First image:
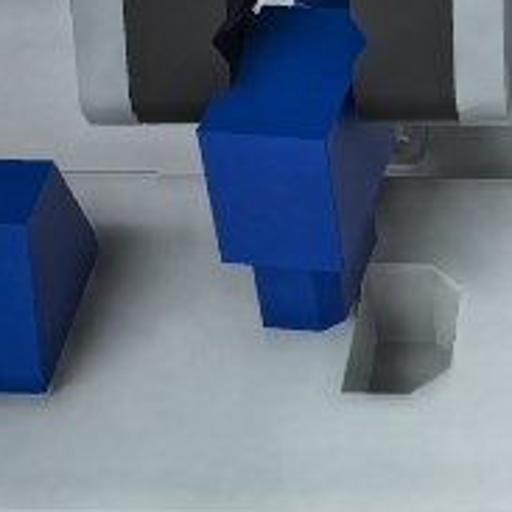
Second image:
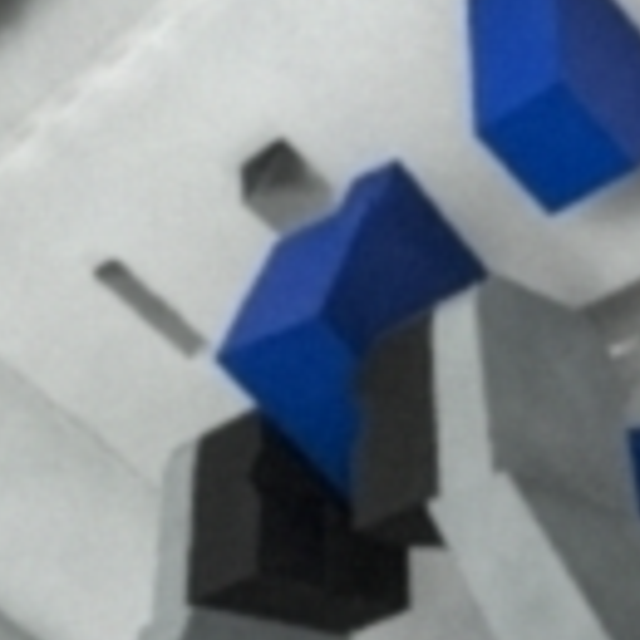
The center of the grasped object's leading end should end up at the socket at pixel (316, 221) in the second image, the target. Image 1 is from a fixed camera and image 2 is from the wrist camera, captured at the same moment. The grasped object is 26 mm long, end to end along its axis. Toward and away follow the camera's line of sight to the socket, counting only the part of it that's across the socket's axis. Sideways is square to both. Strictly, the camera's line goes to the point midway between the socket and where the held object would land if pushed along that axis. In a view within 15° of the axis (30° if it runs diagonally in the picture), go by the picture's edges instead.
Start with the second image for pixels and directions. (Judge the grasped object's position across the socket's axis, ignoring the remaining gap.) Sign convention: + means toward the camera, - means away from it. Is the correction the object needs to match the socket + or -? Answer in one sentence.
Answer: The correction is -.
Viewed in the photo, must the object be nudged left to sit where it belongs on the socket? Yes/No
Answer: Yes
